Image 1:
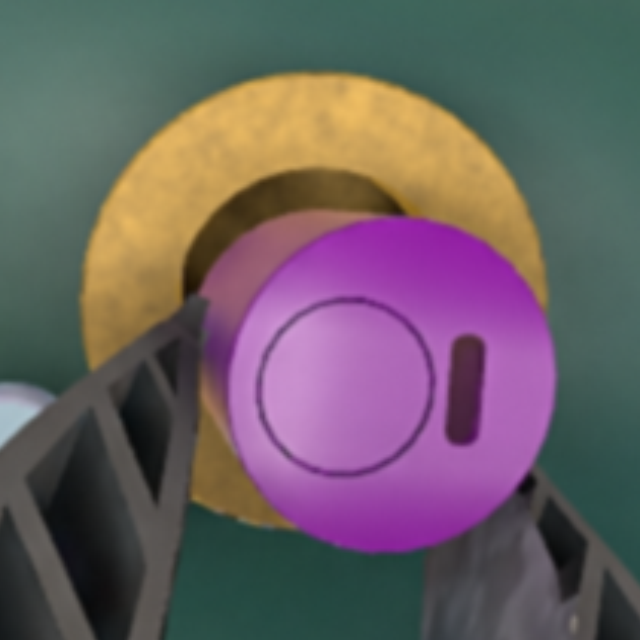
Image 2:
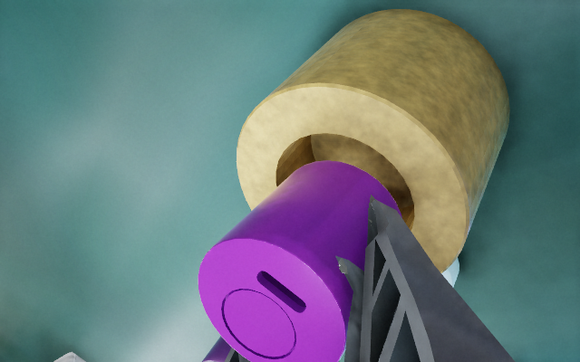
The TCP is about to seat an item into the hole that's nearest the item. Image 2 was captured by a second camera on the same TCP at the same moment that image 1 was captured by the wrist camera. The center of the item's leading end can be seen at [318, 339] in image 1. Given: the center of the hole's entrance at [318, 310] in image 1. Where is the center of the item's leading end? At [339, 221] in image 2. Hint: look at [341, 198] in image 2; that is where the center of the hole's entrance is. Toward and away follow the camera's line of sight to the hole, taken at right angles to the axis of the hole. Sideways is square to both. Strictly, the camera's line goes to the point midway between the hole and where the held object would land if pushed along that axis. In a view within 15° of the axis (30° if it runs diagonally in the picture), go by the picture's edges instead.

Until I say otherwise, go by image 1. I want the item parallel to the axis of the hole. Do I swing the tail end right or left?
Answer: left

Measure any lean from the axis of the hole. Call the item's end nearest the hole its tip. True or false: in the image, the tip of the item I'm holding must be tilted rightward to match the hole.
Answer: True

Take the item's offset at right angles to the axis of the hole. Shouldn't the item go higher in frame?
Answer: Yes

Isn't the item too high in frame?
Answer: No

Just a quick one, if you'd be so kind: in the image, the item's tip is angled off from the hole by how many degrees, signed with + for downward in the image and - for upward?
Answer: +3°

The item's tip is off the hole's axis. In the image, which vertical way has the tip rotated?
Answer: Down
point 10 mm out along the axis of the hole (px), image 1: [325, 326]
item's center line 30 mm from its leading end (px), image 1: [399, 389]
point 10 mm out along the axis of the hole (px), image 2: [321, 227]
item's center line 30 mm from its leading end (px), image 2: [267, 311]
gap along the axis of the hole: 5.6 mm
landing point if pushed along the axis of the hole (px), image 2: [349, 205]
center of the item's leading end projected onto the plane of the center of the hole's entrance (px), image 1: [314, 330]
